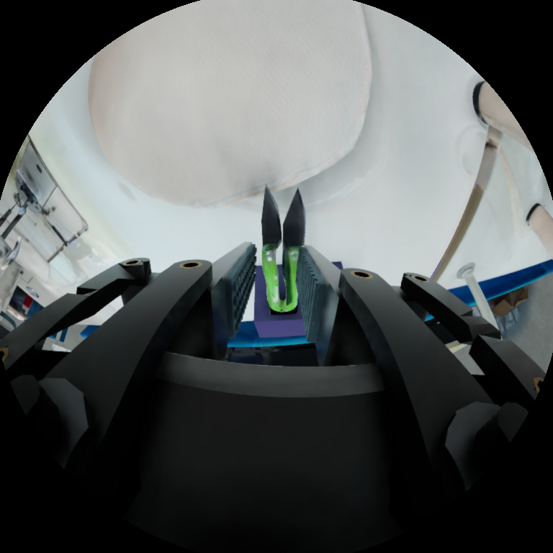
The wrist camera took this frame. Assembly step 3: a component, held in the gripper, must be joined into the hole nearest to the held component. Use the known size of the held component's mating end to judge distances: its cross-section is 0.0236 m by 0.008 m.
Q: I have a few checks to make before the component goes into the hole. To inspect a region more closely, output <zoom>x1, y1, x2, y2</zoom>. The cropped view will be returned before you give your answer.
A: <zoom>230, 220, 350, 340</zoom>
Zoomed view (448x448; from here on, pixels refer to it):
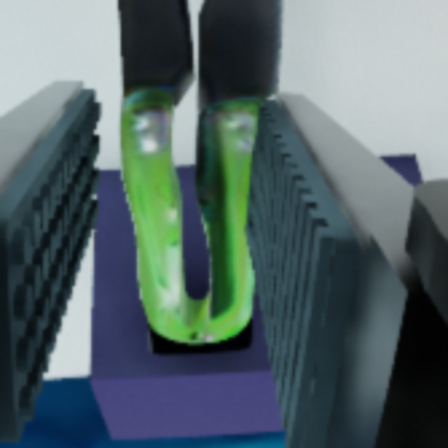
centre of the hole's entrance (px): (200, 336)
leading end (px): (200, 330)
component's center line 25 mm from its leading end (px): (197, 265)
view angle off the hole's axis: 27°
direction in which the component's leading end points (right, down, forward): [0.05, 0.63, 0.78]
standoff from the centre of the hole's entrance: 3 mm
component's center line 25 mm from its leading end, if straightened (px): (198, 270)
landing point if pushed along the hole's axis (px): (200, 336)
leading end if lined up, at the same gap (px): (200, 329)
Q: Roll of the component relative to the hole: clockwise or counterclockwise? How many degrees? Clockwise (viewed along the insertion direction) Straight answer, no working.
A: clockwise, 2°
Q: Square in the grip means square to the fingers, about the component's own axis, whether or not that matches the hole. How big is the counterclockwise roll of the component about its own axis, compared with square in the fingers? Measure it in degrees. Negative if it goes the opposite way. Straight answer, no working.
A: 2
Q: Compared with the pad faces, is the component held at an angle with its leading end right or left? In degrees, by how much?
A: right, 5°
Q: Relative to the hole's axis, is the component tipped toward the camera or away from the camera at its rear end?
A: away
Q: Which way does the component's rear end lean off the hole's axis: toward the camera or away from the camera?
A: away
